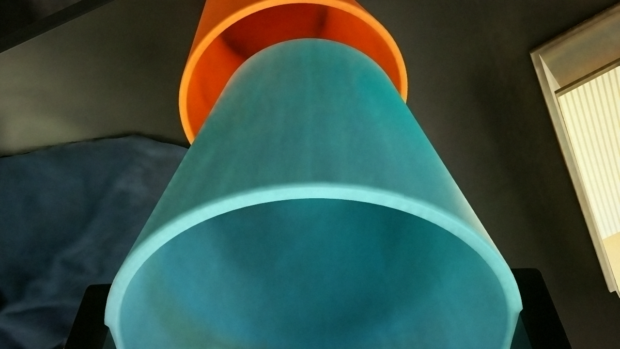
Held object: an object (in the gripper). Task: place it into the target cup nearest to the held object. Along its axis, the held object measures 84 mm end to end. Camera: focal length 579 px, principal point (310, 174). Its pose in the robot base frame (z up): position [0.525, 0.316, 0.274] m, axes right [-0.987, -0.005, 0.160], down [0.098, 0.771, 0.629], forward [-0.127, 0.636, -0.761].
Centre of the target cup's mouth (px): (296, 106)
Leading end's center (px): (309, 121)
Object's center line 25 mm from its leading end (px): (310, 169)
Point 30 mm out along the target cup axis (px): (310, 160)
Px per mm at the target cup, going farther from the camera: 2.4
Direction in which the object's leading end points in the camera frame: [-0.01, -0.59, 0.81]
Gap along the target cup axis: 2.06 cm
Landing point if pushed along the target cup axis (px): (299, 86)
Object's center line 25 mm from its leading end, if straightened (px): (324, 172)
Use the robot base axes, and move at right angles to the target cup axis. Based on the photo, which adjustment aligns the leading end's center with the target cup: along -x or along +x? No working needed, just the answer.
+x
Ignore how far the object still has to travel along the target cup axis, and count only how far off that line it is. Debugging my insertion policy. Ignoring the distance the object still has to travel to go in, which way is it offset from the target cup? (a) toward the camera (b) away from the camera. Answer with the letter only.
a
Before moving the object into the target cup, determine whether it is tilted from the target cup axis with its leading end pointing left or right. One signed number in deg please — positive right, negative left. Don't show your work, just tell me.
8
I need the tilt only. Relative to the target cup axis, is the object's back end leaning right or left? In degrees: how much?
8° left
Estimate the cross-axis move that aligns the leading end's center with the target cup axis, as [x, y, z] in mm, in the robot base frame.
[1.1, 7.7, 0.0]
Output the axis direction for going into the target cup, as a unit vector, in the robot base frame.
[0.00, 0.00, -1.00]
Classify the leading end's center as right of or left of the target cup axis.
Right
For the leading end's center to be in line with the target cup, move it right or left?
Left
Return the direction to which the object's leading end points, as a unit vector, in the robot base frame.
[-0.15, 0.05, -0.99]
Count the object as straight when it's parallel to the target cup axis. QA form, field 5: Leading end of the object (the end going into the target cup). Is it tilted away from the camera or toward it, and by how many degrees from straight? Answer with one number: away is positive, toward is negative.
5°
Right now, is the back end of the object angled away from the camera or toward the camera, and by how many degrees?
Toward the camera, 5 degrees
